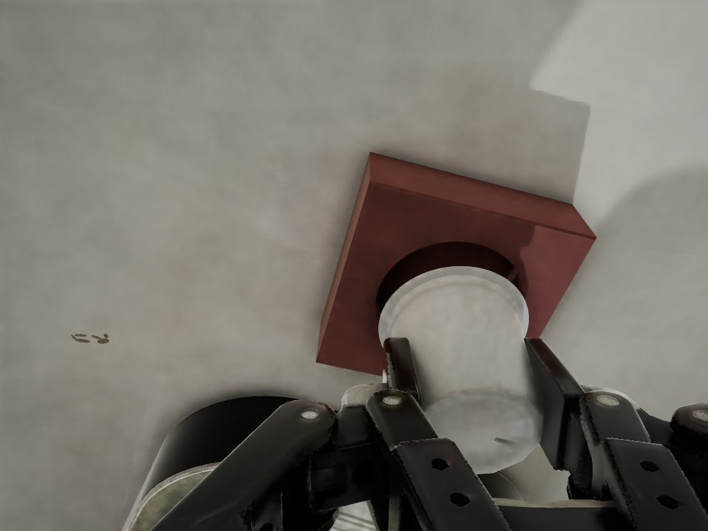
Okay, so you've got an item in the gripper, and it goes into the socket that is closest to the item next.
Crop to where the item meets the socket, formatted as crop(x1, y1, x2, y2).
crop(250, 150, 580, 480)
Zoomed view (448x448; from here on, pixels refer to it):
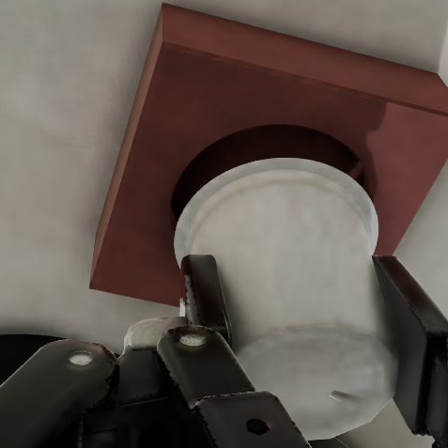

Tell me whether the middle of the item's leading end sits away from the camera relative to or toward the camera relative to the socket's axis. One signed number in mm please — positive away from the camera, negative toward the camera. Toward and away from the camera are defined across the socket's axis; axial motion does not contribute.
4

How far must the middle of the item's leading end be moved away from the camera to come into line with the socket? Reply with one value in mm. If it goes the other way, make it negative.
-4

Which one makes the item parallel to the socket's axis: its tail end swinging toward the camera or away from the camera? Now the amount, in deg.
toward, 2 degrees

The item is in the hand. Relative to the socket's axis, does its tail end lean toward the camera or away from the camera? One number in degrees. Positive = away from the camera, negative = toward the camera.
2
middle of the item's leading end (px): [274, 238]
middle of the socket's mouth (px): [270, 211]
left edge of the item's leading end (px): [176, 256]
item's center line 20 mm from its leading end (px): [286, 294]
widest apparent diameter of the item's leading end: 204 px
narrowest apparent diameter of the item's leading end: 153 px
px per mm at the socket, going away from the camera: 3.1
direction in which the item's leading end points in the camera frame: [0.01, -0.56, 0.83]
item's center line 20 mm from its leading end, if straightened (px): [286, 292]
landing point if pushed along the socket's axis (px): [271, 224]
